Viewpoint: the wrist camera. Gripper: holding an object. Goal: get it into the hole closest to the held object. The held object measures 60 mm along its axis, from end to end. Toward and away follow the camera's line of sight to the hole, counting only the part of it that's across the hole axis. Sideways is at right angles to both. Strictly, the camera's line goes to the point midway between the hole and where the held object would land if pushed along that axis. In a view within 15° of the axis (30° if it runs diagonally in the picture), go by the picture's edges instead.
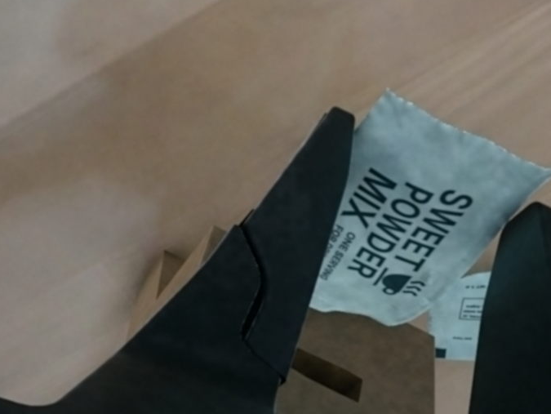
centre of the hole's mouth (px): (294, 357)
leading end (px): (315, 302)
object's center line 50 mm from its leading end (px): (446, 169)
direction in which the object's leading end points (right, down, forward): [-0.43, 0.60, 0.67]
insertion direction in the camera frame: [-0.52, 0.66, 0.54]
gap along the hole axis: 15.9 mm
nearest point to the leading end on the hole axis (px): (333, 319)
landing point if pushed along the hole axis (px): (277, 341)
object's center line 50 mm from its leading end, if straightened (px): (467, 147)

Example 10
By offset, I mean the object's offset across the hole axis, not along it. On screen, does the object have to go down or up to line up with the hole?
Down

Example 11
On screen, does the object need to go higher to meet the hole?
No

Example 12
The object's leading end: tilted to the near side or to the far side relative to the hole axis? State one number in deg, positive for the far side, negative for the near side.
10.0

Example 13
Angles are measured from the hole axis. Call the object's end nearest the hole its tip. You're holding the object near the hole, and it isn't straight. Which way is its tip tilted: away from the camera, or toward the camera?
away

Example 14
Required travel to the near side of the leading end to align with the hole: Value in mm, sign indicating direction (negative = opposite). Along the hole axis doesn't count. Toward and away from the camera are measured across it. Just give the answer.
-0.5
